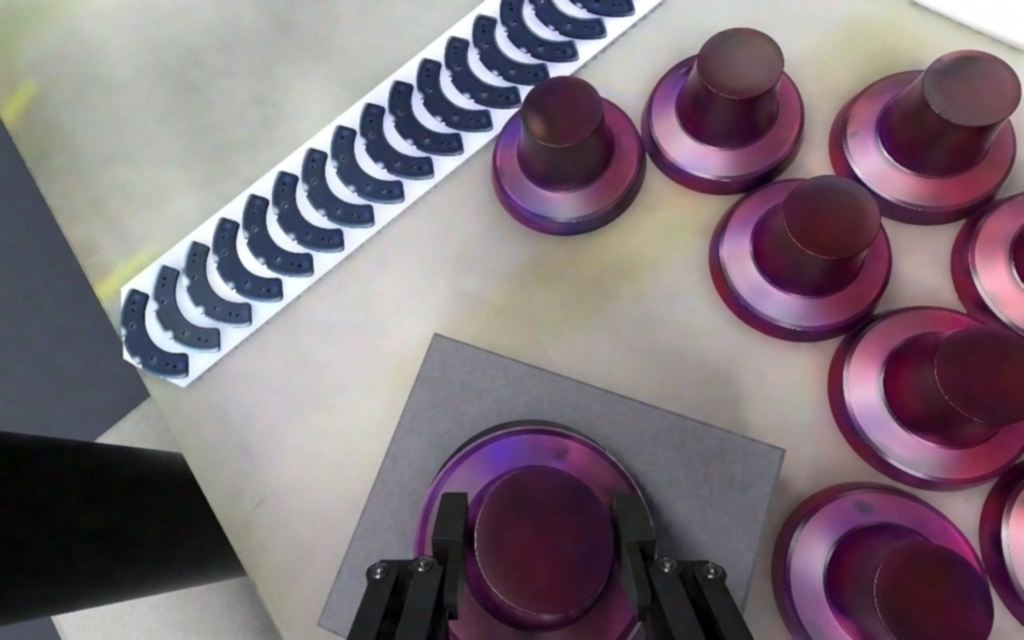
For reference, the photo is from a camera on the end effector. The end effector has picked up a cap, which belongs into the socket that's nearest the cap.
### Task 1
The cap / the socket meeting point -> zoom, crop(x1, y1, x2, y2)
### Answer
crop(300, 140, 800, 640)
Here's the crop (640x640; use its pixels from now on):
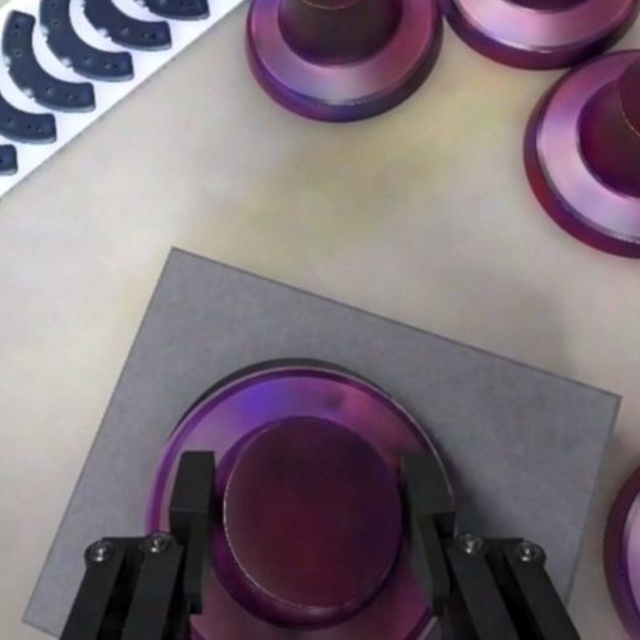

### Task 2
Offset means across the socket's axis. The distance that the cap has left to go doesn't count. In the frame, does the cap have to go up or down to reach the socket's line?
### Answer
It has to go up in the frame.

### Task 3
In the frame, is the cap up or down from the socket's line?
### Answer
It's down from the line in the frame.

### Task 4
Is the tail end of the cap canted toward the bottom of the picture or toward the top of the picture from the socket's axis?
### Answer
up

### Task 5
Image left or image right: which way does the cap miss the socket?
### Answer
Image right

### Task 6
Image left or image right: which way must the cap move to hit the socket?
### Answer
Image left

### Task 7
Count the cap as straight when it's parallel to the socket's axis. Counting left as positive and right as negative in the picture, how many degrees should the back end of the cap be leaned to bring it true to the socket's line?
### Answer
9°

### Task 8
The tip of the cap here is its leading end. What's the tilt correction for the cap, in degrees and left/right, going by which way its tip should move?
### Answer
9° right

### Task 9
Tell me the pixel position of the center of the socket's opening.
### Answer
(293, 502)

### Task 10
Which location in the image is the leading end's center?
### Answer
(300, 521)

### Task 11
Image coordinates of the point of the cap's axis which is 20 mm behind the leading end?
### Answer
(305, 516)

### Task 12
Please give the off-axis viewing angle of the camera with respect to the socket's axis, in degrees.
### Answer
7

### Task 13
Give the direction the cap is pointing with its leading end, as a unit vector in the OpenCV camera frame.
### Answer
[-0.02, 0.38, 0.92]

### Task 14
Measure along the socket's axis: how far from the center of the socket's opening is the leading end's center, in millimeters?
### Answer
Can't tell exactly from nearly end-on: probably 7 to 32 mm. A side view would help.

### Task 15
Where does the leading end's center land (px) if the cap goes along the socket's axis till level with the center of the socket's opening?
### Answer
(308, 516)
